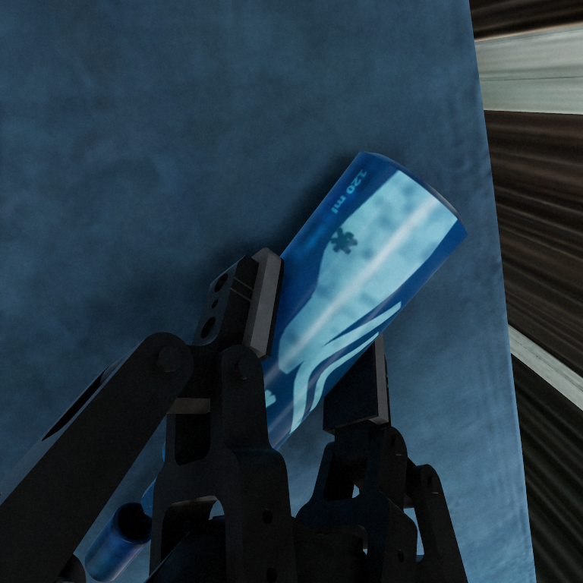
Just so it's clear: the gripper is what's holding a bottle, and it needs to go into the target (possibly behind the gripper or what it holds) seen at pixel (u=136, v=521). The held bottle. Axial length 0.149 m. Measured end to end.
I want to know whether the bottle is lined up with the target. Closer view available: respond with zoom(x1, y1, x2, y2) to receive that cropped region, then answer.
zoom(80, 450, 200, 570)
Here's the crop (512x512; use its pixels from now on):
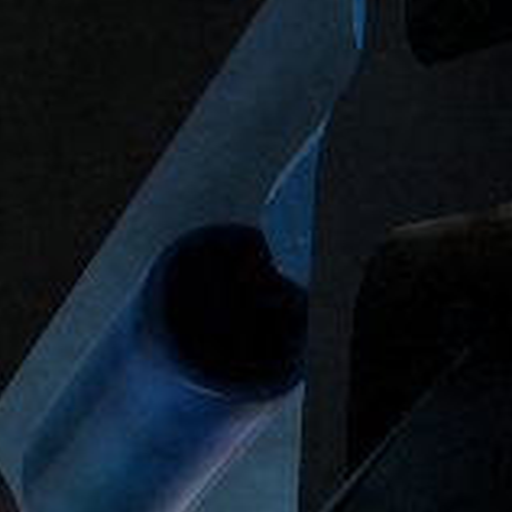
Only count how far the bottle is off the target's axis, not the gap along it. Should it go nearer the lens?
No
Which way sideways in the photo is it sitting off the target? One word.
right
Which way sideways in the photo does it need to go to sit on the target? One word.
left
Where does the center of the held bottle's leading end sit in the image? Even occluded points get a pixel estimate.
(327,231)
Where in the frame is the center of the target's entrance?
(241,303)
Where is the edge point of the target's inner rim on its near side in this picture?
(194,362)
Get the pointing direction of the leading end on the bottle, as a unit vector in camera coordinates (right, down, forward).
[-0.61, 0.77, 0.20]
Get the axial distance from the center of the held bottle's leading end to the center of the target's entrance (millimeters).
14.0
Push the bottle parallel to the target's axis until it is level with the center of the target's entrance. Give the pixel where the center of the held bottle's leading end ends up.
(247,332)
